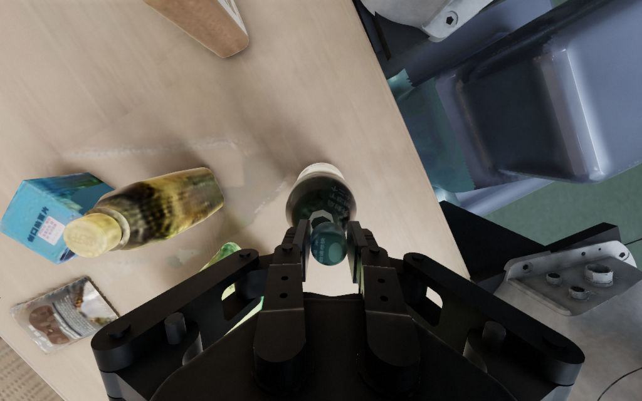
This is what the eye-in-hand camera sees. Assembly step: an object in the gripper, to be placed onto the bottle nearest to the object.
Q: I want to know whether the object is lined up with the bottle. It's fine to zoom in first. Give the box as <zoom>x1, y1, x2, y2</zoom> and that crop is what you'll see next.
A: <zoom>280, 200, 380, 300</zoom>
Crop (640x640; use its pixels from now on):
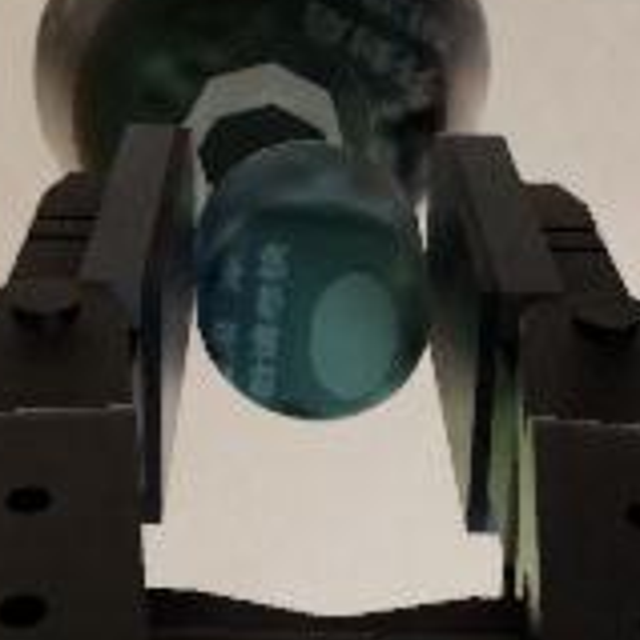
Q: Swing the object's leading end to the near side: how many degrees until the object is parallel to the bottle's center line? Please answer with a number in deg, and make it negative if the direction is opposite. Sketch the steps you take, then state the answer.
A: Leading end at (309, 247)
10 mm back along its center line: (312, 293)
If it were straight, that would be at (313, 286)
The difference has a component of 7.0 px to the far side
At about 9.51 px/mm, that's 7.0 / 9.51 = 0.7 mm
Its rear end leans asin(0.7 / 10) = 4° that way, so its leading end points to the near side
So: -4
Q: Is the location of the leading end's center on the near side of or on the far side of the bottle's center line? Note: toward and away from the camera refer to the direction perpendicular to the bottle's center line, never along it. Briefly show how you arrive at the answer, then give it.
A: Leading end at (309, 247), bottle at (262, 174)
Gap along the axis ≈ 13.9 mm
Pushed straight on, it lands at (305, 199)
Its miss has a component of 27.2 px to the far side
Scale that way ≈ 8.39 px/mm
Offset = 27.2 / 8.39 = 3.2 mm
So: far side
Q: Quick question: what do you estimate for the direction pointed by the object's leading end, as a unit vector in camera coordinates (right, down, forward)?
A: [0.00, -0.30, 0.95]
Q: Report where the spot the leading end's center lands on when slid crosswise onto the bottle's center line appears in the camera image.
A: (263, 220)
